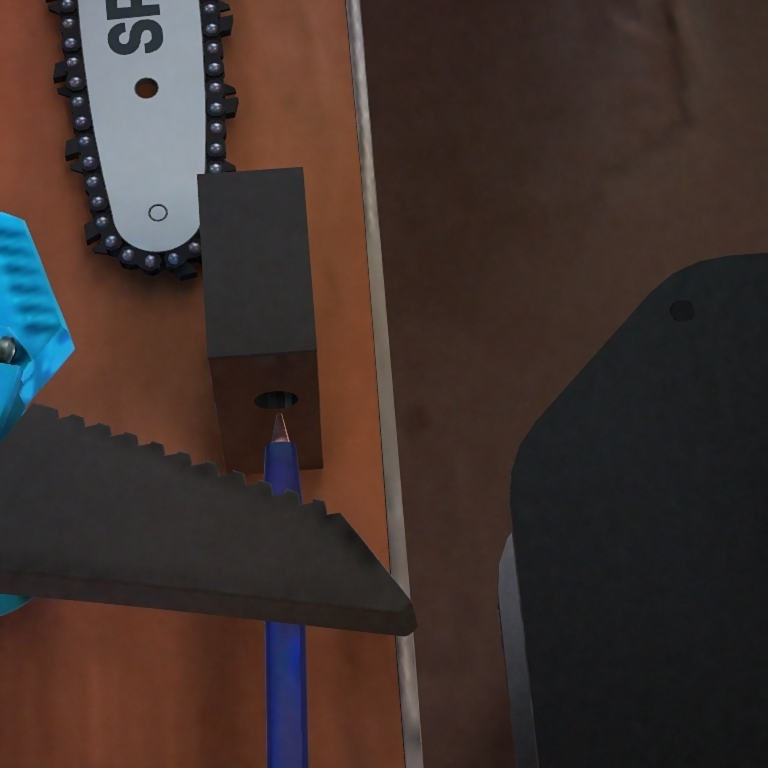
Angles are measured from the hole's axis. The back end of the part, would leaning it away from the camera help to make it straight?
No
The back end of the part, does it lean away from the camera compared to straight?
Yes
